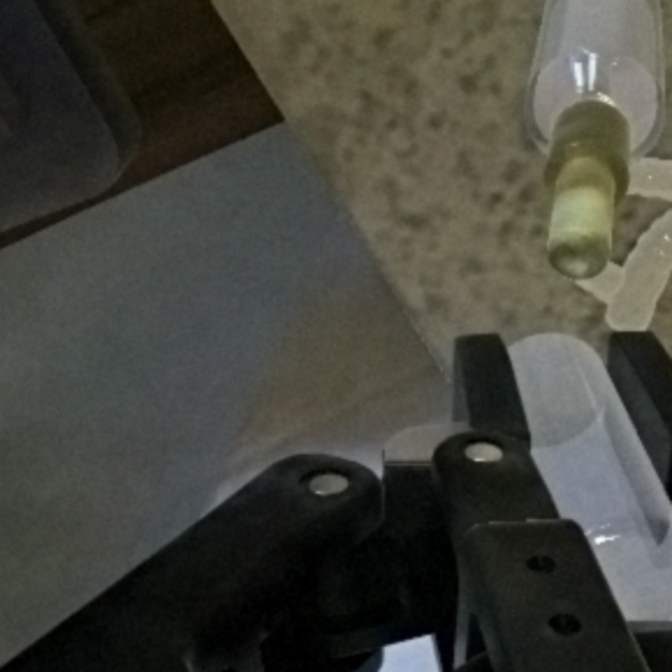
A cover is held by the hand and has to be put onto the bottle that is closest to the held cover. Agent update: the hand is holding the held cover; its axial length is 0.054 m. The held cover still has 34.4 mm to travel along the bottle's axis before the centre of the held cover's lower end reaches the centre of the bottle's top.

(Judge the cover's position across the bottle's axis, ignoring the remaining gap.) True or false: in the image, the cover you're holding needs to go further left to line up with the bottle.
False

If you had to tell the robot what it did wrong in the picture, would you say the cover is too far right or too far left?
I'd say it's too far left.

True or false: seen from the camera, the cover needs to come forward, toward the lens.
True

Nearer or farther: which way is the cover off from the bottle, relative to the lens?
Farther

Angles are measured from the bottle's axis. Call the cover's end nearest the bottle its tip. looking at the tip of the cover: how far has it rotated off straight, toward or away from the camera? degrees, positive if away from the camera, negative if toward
+17°

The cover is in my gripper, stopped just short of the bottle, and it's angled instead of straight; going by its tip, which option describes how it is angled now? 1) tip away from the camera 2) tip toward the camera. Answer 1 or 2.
1

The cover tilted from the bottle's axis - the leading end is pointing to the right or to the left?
left
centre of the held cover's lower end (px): [545, 391]
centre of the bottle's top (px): [577, 256]
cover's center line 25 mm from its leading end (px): [574, 467]
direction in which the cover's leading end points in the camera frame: [-0.02, -0.37, 0.93]
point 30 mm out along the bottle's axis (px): [564, 357]
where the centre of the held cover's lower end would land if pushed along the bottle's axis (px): [563, 272]
